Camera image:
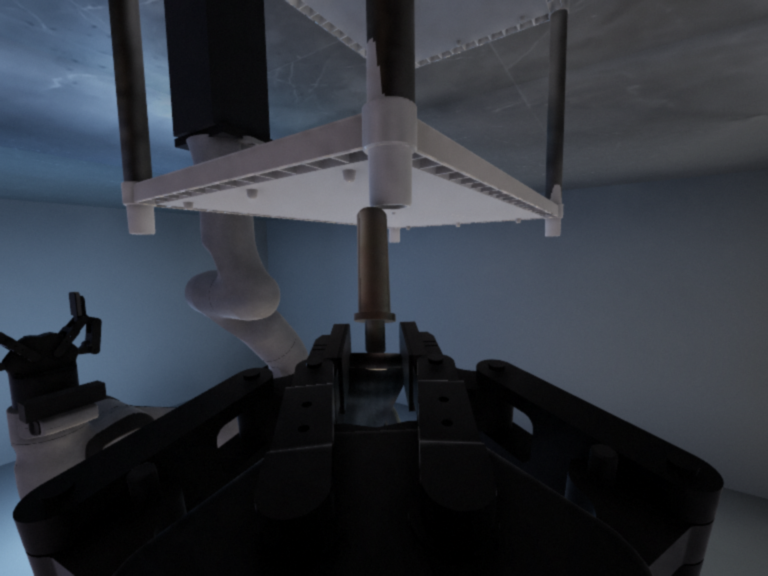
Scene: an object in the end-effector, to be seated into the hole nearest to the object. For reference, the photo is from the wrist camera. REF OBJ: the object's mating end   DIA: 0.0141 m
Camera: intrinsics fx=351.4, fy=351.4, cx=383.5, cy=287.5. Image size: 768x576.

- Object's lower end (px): [371, 210]
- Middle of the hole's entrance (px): [390, 206]
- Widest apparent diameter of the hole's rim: 32 px
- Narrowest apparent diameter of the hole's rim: 4 px
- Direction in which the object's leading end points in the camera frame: [0.00, -0.99, 0.13]
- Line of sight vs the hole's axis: 83°
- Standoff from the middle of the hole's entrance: 2.1 mm
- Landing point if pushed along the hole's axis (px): [371, 205]
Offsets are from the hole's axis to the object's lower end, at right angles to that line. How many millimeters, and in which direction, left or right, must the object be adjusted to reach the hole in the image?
9.0 mm, right
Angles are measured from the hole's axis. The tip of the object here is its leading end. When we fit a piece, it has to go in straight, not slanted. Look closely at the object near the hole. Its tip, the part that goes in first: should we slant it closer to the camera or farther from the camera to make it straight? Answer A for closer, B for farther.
A
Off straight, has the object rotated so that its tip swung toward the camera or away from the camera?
Away from the camera
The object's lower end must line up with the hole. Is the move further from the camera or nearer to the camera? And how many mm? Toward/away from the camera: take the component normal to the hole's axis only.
Unclear from this view: somewhere between 0.0 mm and 15.0 mm further. A closer look or another angle would help.
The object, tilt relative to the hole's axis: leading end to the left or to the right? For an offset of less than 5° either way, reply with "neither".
neither
